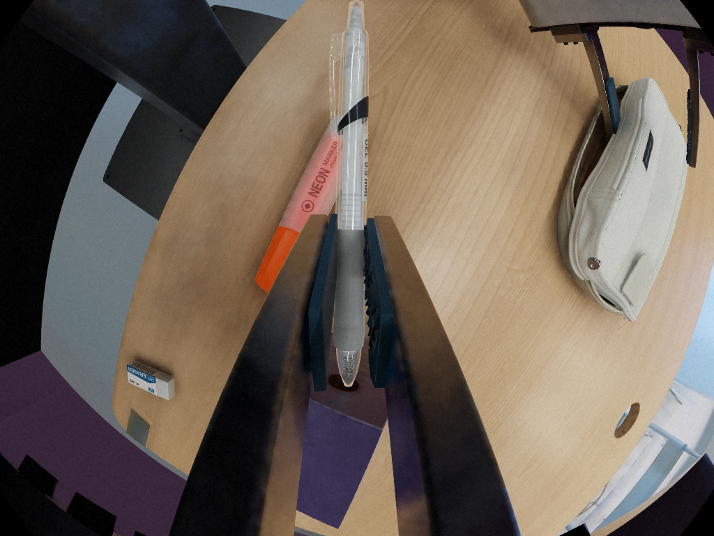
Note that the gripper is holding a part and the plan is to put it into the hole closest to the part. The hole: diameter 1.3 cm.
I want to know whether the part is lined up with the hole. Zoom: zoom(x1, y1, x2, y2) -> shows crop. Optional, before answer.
zoom(260, 290, 410, 440)
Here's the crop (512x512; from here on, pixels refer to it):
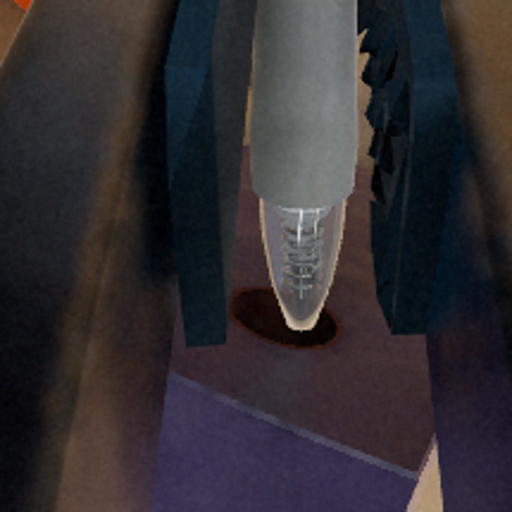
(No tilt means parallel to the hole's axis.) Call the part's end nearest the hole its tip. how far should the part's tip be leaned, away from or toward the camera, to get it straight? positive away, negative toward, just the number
-8°
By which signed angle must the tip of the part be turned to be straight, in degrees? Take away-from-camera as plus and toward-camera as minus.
-8°
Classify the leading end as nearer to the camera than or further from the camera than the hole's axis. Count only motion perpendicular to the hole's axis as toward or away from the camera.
Nearer
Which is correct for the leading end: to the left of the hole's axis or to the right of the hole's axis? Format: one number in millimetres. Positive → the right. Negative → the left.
2.1
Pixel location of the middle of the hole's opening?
(284, 316)
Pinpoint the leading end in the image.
(301, 322)
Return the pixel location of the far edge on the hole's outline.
(291, 294)
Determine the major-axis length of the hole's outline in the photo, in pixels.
110
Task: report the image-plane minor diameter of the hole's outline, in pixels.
50
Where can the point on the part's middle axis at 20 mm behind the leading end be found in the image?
(302, 166)
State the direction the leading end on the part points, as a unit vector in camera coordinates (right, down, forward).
[-0.02, 0.98, 0.20]
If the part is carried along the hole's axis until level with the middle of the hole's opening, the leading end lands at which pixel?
(297, 335)
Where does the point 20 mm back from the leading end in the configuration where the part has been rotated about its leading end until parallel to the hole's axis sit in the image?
(348, 164)
